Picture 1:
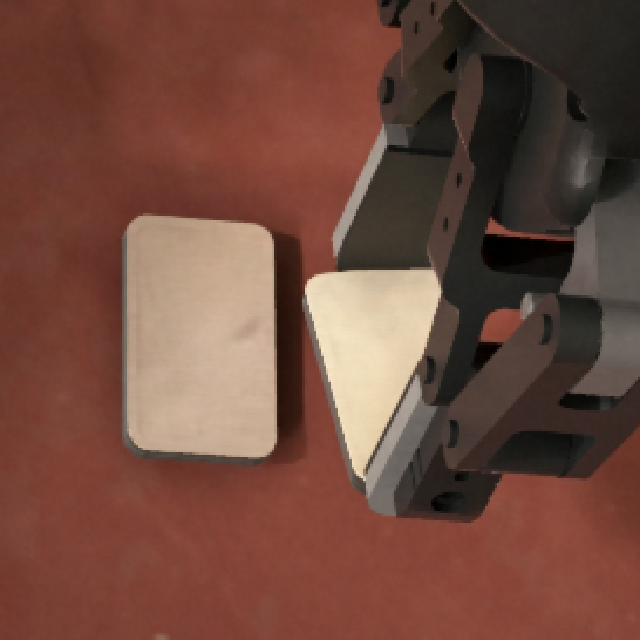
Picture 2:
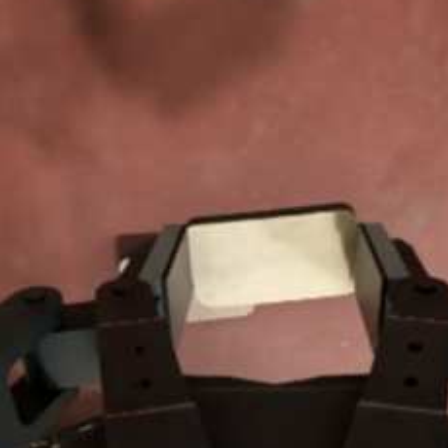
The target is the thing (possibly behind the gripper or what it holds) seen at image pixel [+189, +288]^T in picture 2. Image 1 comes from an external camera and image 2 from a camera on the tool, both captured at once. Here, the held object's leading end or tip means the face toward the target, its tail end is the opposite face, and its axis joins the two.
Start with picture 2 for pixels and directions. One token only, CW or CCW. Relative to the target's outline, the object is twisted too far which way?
CCW

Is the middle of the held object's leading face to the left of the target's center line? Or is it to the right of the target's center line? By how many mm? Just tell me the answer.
right, 29.1 mm

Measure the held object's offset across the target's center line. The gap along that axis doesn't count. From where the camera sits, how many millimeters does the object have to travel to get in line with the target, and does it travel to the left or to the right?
29.1 mm, to the left

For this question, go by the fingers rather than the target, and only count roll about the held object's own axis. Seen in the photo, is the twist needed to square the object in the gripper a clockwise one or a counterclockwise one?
It's a clockwise twist.

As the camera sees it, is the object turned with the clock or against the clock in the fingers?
against

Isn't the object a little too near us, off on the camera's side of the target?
Yes

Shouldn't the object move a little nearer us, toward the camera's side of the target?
No

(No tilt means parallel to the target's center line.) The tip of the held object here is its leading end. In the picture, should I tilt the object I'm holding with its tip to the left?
Yes

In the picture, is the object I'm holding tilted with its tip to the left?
No
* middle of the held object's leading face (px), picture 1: [402, 386]
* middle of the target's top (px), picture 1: [202, 335]
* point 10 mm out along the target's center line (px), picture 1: [214, 315]
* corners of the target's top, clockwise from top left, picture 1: [126, 211], [275, 223], [278, 460], [126, 449]
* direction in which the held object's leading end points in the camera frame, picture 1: [-0.14, 0.62, 0.77]
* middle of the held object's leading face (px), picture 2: [273, 252]
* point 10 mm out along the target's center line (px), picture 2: [193, 303]
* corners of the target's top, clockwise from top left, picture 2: [117, 258], [255, 246], [255, 314], [125, 328]
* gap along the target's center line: 33.5 mm
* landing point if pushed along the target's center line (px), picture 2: [246, 207]
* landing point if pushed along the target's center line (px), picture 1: [356, 449]

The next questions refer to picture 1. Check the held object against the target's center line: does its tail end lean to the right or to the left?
left

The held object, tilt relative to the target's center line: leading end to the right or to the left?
right

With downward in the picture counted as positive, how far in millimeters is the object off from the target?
+19.9 mm
